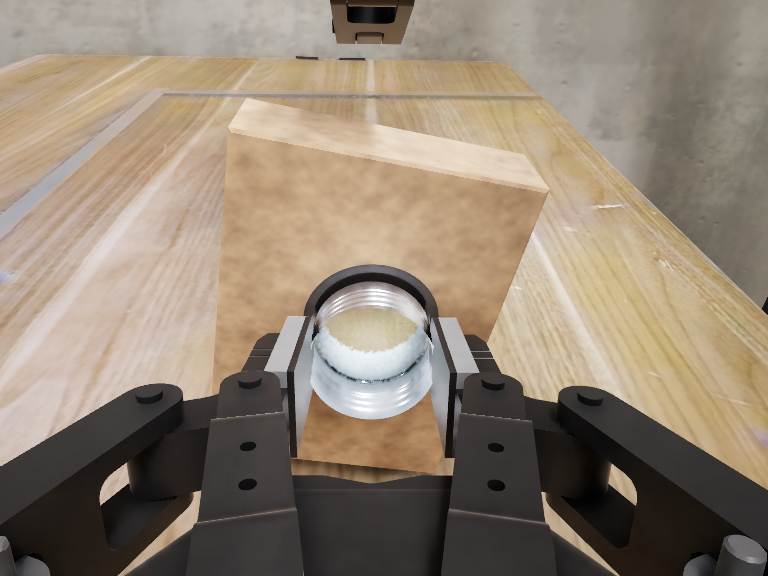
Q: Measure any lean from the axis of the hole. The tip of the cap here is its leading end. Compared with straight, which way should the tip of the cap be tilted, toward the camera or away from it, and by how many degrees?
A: Toward the camera, 9°

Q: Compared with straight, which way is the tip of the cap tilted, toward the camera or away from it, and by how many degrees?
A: Away from the camera, 9°

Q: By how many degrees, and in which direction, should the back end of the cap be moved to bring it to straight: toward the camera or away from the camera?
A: 9°, away from the camera
